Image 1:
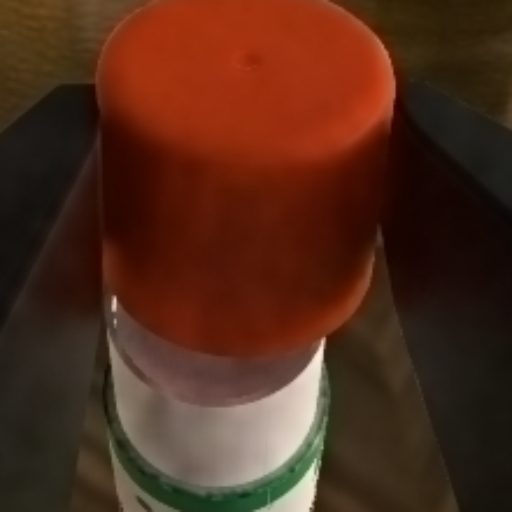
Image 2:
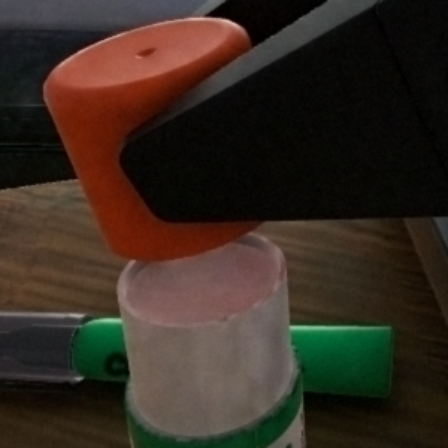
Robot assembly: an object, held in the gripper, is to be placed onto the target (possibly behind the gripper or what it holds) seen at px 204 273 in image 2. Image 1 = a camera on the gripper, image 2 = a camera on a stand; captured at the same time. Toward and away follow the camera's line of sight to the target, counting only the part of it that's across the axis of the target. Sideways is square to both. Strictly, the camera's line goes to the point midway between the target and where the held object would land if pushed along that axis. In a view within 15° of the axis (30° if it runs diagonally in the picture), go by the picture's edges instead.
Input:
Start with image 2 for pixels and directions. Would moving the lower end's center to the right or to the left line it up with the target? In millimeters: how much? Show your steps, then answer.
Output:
Lower end at (201, 204), target at (204, 273)
Gap along the axis ≈ 10.3 mm
Pushed straight on, it lands at (207, 264)
Its miss has a component of 4.6 px to the right
Scale that way ≈ 7.39 px/mm
Offset = 4.6 / 7.39 = 0.6 mm
=> Left, 0.6 mm
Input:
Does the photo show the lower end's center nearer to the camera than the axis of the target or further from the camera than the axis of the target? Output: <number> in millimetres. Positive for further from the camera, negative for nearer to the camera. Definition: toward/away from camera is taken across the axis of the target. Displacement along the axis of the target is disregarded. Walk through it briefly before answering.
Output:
Image 2: lower end at (201, 204), target at (204, 273)
Image 1: lower end at (236, 251), target at (216, 301)
Let g be the gap along the axis, d the offset away from image 2's camera, and s the offset to the right in image 2
s ≈ 0.6 mm
In image 2 it looks 9.4 mm out along the axis: 0.81 g + 0.58 d = 9.4
In image 1 it looks 1.9 mm across the axis (right is positive): 1.0 d + 0.1 s = 1.9
Solving: g = 10.3 mm, d = 1.8 mm
=> 1.8
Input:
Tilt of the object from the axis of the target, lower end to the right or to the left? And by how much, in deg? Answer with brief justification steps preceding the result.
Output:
Lower end at (201, 204)
20 mm back along its center line: (154, 75)
If it were straight, that would be at (187, 71)
The difference has a component of 33.7 px to the left
At about 8.3 px/mm, that's 33.7 / 8.3 = 4.1 mm
Its top leans asin(4.1 / 20) = 12° that way, so its lower end points to the right
=> Right, 12 degrees
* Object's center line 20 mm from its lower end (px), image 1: (244, 88)
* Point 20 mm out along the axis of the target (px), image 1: (216, 189)
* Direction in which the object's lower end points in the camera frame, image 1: [-0.01, 0.81, 0.59]
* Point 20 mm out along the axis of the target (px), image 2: (190, 149)
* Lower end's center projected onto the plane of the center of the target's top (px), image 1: (235, 305)
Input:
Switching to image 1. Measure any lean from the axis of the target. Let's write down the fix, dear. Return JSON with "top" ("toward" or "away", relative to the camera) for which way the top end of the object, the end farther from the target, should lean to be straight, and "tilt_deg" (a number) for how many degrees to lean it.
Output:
{"top": "toward", "tilt_deg": 12}
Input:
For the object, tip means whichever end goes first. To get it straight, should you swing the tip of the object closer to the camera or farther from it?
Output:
farther
